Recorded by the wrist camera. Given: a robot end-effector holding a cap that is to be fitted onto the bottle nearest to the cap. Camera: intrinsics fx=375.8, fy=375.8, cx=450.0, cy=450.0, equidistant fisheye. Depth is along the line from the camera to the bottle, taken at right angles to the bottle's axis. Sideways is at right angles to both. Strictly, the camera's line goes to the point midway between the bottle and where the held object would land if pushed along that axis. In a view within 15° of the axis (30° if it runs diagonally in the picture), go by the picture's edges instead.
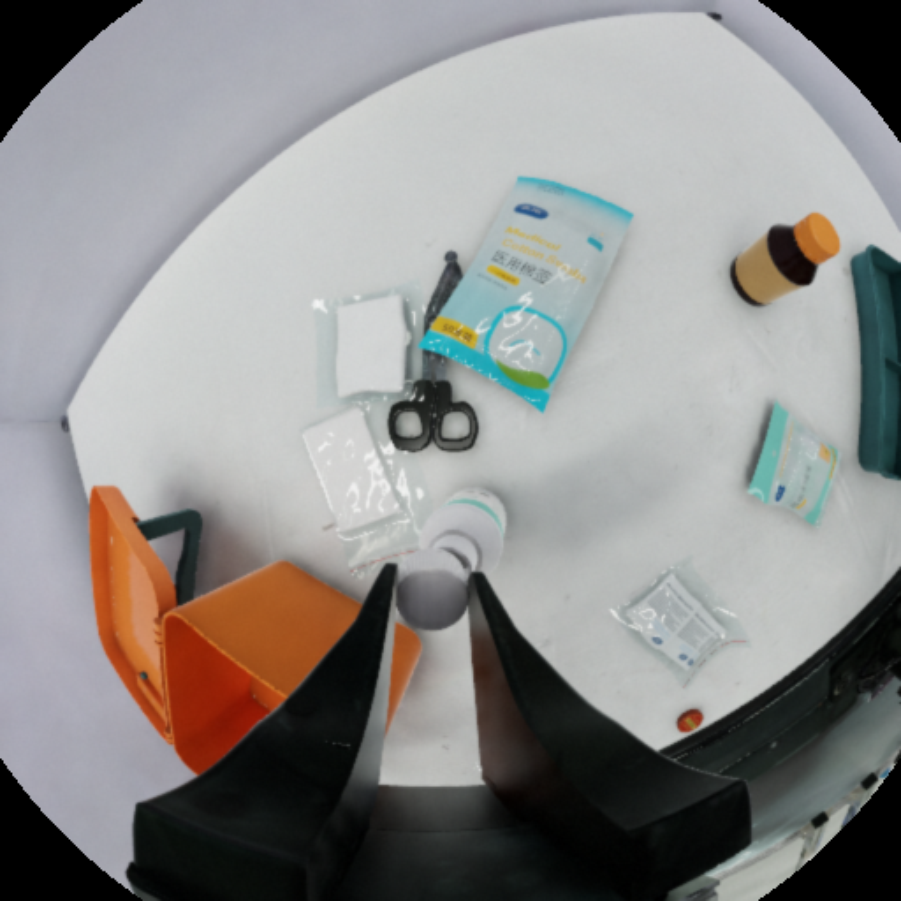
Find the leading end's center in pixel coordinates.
[431, 579]

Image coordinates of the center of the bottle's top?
[447, 570]

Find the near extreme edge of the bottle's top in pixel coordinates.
[458, 549]

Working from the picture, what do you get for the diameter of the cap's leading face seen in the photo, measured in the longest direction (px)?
68

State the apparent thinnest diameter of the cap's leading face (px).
60

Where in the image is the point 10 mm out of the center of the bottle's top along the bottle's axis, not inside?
[442, 579]

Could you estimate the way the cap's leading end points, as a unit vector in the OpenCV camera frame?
[-0.07, -0.07, 1.00]

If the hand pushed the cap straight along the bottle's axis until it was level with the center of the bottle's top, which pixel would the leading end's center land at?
[438, 566]

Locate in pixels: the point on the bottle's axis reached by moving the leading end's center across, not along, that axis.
[440, 583]

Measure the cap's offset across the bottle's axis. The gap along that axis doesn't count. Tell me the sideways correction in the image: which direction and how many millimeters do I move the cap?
Right, 4 mm

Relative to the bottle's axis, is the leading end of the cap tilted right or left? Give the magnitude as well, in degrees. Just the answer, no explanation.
13° left

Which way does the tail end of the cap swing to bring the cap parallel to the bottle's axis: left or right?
left
